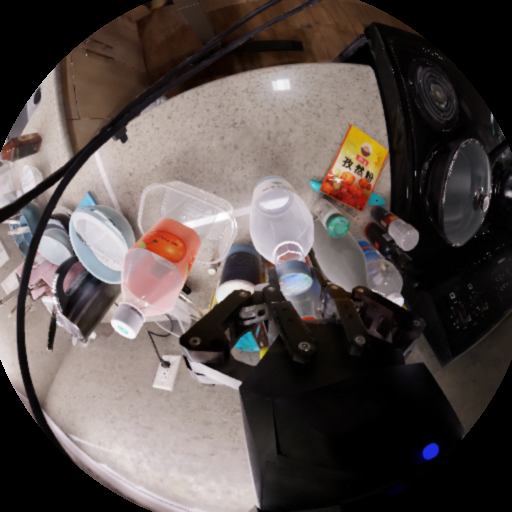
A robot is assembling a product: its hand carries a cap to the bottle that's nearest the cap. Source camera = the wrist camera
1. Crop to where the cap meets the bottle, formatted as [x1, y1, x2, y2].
[240, 220, 340, 320]
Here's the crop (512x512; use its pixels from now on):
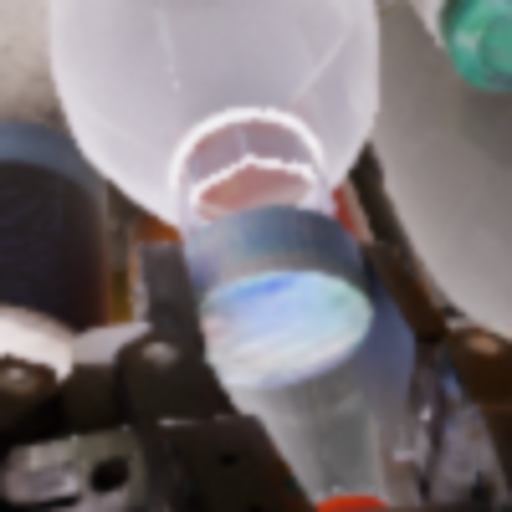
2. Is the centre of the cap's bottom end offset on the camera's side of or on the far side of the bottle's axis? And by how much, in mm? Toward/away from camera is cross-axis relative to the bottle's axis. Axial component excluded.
5.8 mm to the far side
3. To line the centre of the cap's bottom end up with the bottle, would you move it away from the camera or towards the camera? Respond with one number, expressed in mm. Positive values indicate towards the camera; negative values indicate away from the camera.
5.8
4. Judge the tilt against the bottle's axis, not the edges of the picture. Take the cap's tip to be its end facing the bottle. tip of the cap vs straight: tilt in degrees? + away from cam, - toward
-12°
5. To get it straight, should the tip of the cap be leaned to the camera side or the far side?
Lean it 12° to the far side.
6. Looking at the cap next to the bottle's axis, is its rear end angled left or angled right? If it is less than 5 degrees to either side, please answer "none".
none
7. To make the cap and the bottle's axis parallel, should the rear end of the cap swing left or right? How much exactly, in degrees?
3 degrees right
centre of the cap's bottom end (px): (266, 269)
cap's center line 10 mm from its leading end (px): (273, 315)
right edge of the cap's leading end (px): (360, 251)
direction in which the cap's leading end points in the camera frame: [0.00, -0.71, 0.71]
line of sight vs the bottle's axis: 36 degrees
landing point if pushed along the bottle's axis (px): (261, 249)
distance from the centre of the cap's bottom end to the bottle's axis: 5.8 mm
